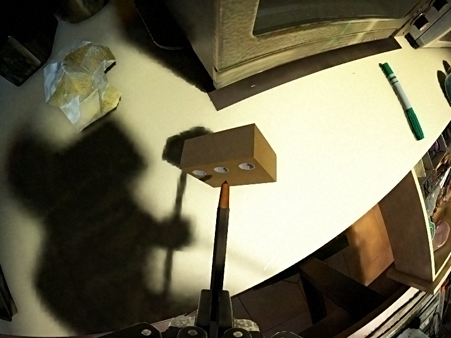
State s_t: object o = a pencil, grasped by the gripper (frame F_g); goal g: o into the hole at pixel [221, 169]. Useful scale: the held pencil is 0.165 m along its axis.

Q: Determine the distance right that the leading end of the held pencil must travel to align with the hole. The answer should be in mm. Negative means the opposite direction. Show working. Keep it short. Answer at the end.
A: Leading end at x=225, y=180, hole at x=221, y=169
Gap along the axis ≈ 9.1 mm
Pushed straight in, it lands at x=227, y=167
Its miss has a component of 5.5 px right
Scale that way ≈ 1.48 px/mm
Offset = 5.5 / 1.48 = 3.7 mm
So: -3.7
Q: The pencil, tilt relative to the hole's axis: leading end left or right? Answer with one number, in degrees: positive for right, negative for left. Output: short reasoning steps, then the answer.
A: Leading end at x=225, y=180
50 mm back along its center line: x=219, y=258
If it were straight, that would be at x=218, y=259
The difference has a component of 0.6 px right
At about 1.66 px/mm, that's 0.6 / 1.66 = 0.4 mm
Its tail end leans asin(0.4 / 50) = 0° that way
So: 0
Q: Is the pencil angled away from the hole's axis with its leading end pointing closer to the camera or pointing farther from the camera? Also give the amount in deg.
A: Closer, 5°
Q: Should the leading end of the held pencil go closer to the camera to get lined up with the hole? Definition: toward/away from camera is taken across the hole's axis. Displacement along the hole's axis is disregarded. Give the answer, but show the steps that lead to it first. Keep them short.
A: Leading end at x=225, y=180, hole at x=221, y=169
Gap along the axis ≈ 9.1 mm
Pushed straight in, it lands at x=227, y=167
Its miss has a component of 3.3 px closer to the camera
Scale that way ≈ 0.56 px/mm
Offset = 3.3 / 0.56 = 5.9 mm
So: No
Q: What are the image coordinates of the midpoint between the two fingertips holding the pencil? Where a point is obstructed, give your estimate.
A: x=215, y=301
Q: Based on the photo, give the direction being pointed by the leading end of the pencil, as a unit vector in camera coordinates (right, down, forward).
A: [0.08, -0.95, 0.30]
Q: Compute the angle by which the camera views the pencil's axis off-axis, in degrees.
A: 76°
